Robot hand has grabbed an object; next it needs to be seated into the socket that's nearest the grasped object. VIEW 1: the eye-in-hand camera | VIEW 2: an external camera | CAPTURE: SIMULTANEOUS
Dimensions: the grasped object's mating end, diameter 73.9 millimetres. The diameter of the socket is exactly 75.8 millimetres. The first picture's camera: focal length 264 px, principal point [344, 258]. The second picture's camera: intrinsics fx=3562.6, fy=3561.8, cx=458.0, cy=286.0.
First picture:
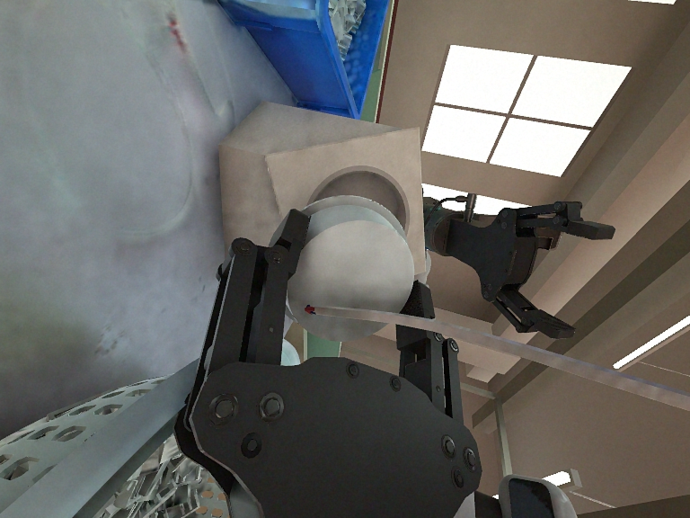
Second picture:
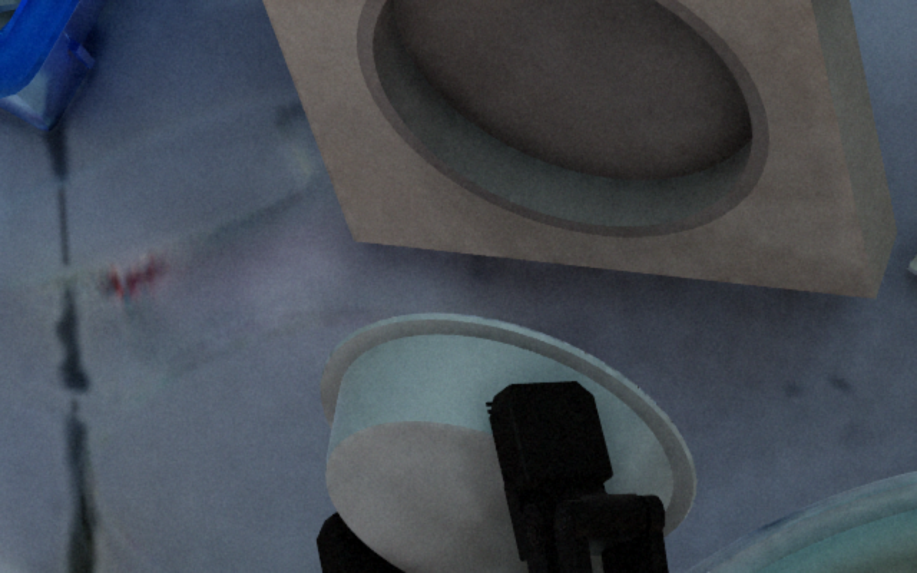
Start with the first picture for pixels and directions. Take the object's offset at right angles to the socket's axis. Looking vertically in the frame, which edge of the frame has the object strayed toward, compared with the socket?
The bottom edge

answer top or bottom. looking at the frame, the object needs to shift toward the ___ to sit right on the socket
top

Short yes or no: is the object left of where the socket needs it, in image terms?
Yes

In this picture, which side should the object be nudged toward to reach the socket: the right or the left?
It should be nudged toward the right.

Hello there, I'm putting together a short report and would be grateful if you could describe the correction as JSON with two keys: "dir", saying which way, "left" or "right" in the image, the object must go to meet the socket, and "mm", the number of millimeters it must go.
{"dir": "right", "mm": 30}
